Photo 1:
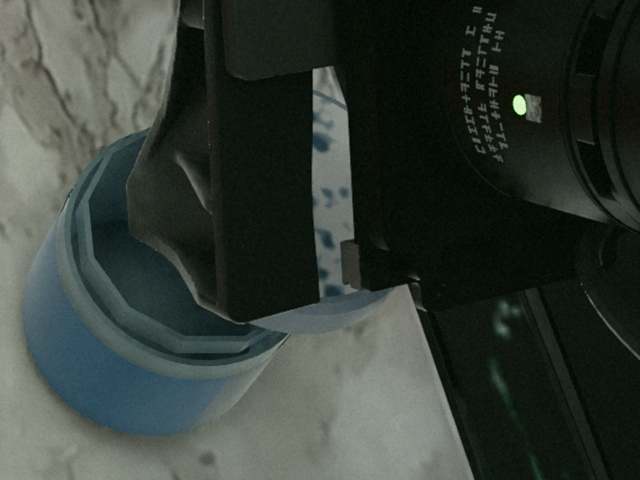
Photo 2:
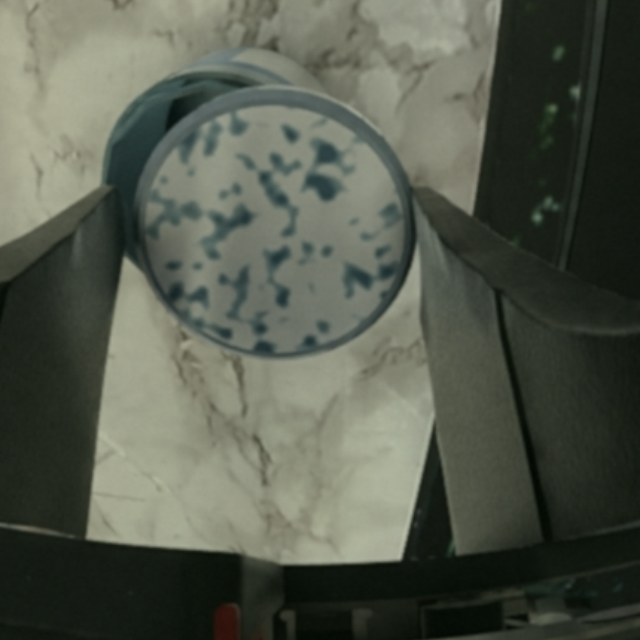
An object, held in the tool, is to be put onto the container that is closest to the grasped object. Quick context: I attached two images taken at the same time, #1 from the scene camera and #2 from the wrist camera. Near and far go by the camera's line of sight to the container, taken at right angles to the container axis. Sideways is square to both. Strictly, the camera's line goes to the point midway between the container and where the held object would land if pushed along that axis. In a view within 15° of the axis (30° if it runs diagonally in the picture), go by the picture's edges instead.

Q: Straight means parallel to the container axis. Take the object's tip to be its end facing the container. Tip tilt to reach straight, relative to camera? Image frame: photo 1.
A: 8° away from the camera.
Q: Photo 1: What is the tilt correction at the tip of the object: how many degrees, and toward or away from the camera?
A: 8° away from the camera
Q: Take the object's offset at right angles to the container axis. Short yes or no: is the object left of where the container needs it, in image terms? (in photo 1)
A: No
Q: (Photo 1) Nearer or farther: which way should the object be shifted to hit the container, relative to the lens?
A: Nearer
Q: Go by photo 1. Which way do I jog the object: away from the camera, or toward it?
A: toward
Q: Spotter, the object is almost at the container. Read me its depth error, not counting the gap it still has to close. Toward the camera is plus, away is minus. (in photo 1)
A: -12.5 mm
